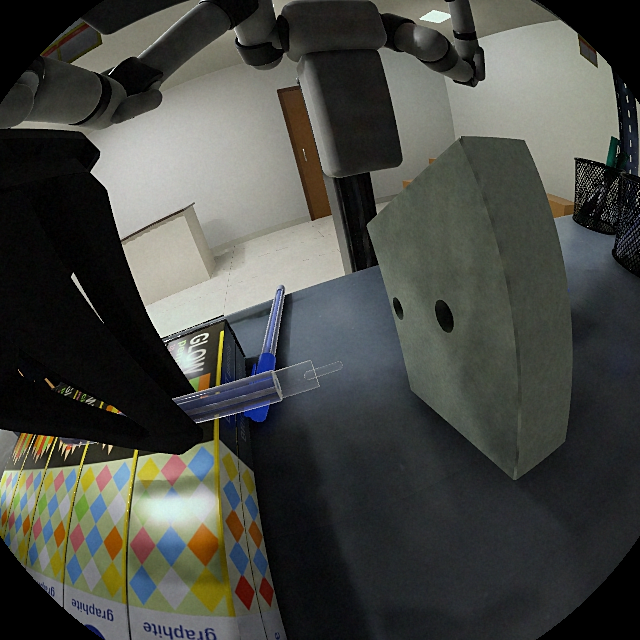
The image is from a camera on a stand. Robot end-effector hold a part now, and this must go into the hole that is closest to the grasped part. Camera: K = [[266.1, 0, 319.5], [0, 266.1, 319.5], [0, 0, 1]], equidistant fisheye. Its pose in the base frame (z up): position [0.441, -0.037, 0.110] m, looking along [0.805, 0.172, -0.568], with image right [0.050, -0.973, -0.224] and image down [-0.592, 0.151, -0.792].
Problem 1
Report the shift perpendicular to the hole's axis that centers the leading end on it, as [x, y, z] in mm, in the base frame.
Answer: [2.9, 0.8, 1.5]
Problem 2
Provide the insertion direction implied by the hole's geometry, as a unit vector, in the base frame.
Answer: [0.26, -0.96, 0.00]
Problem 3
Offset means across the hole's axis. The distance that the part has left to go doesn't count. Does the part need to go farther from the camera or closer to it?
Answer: Farther from the camera, by 1.1 mm.
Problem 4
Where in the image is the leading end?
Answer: (342, 364)
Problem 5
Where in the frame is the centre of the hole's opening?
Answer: (444, 316)
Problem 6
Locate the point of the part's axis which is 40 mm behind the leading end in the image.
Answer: (206, 405)
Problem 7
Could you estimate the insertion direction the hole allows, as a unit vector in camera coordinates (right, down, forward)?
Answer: [0.95, -0.30, 0.05]
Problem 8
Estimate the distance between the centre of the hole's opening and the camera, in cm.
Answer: 8.2 cm
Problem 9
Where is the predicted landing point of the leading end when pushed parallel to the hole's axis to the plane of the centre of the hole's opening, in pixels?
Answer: (449, 325)
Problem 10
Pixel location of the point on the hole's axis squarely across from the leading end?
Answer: (338, 353)
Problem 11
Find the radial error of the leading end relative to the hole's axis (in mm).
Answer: 3.4 mm
